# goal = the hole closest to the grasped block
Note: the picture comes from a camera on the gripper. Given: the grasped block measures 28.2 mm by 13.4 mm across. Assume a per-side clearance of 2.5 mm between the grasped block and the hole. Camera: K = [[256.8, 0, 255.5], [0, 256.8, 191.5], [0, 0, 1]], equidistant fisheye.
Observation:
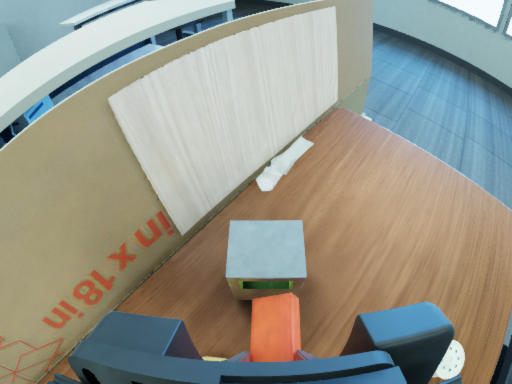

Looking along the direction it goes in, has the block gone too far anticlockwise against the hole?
Yes

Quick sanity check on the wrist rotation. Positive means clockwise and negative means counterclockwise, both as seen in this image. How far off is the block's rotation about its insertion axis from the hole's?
-28°

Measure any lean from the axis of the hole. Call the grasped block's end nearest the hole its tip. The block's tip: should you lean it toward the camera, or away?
toward

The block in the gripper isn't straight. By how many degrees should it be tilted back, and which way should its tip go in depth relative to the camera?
5°, tip toward the camera

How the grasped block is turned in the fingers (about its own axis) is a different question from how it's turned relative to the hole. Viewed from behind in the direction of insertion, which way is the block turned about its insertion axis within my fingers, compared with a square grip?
Anticlockwise

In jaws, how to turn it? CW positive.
+26°

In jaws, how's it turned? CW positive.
-26°

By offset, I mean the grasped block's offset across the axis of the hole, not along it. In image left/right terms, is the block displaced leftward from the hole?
No

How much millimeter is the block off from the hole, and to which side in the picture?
6.4 mm to the right

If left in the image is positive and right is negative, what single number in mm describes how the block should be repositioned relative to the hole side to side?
+6.4 mm
